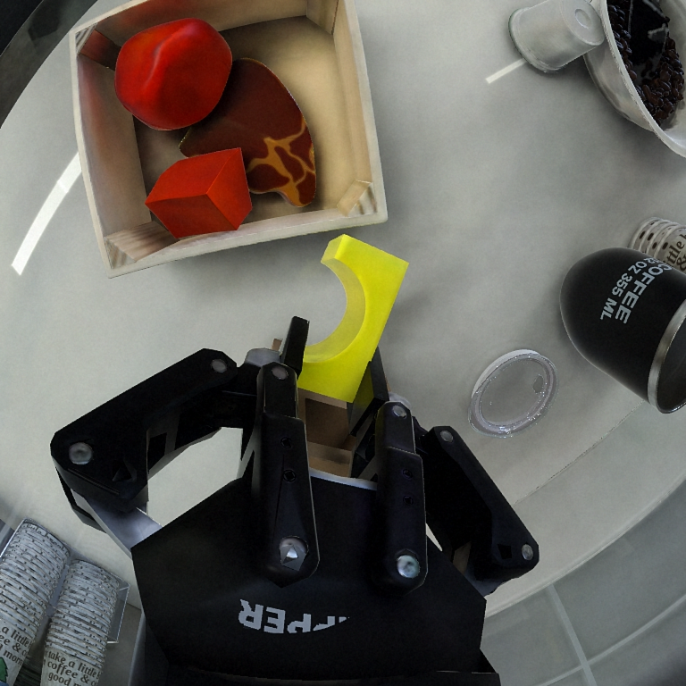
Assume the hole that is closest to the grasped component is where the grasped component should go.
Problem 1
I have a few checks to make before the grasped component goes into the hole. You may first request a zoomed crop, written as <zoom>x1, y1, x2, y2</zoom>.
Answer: <zoom>140, 170, 440, 470</zoom>
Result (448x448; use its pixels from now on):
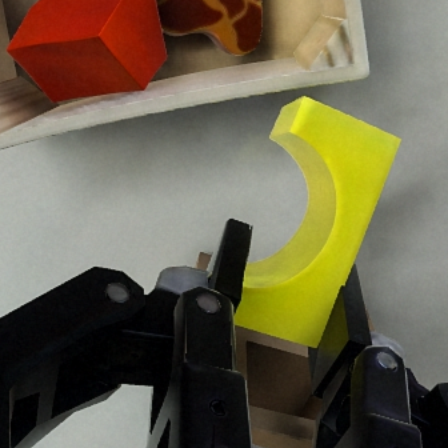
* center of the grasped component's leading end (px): (263, 320)
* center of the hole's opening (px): (291, 381)
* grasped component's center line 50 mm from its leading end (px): (327, 159)
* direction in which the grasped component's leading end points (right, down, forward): [-0.37, 0.93, 0.08]
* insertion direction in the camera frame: [-0.38, 0.85, 0.37]

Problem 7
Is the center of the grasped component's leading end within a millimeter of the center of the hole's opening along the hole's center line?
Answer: no
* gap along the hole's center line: 22 mm
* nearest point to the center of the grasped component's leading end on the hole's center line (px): (318, 328)
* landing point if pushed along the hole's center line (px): (239, 376)

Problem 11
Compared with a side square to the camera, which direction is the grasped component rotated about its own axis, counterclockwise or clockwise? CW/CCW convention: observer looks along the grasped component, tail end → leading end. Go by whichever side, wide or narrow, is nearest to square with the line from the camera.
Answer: counterclockwise

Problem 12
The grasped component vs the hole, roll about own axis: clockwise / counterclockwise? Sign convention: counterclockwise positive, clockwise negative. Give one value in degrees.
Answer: 0

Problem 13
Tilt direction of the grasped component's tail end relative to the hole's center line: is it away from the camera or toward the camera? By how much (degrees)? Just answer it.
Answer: away, 17°

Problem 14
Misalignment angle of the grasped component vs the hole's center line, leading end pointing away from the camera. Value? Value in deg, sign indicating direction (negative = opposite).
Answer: -17

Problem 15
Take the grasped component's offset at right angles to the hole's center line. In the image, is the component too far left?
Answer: Yes

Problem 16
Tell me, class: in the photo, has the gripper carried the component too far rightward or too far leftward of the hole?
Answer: It has carried it too far leftward.

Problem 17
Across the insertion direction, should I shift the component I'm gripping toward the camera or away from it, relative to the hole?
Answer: I should shift it away from the camera.

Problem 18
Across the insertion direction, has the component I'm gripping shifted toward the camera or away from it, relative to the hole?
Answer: It has shifted toward the camera.
